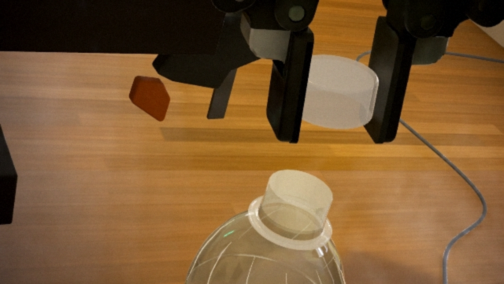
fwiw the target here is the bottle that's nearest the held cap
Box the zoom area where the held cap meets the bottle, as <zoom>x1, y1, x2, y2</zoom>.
<zoom>210, 40, 420, 250</zoom>
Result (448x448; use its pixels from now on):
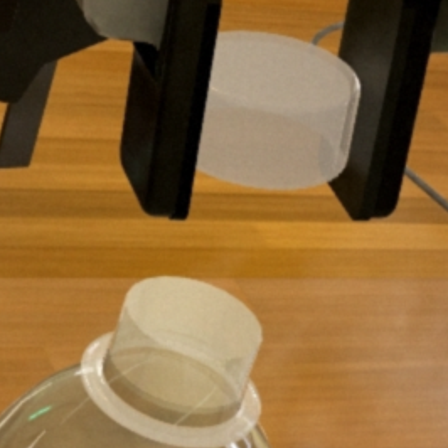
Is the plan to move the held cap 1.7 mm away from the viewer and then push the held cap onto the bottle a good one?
Not yet. Swing the held cap's back end 7° to the right, pivoting on its leading end. Then make that move, and guide it straight on.
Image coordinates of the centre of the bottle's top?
[194, 316]
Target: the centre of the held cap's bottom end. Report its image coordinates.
[254, 144]
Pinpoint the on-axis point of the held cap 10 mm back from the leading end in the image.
[265, 87]
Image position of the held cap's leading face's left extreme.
[164, 125]
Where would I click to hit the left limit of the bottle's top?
[126, 293]
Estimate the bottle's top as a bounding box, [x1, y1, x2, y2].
[124, 275, 262, 359]
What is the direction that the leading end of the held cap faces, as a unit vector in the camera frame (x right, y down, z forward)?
[-0.12, 0.86, 0.50]
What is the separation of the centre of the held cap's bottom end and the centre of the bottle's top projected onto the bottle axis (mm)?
34.7 mm
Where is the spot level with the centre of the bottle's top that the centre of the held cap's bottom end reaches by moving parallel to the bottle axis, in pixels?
[194, 322]
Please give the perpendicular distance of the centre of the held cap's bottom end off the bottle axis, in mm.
1.8 mm
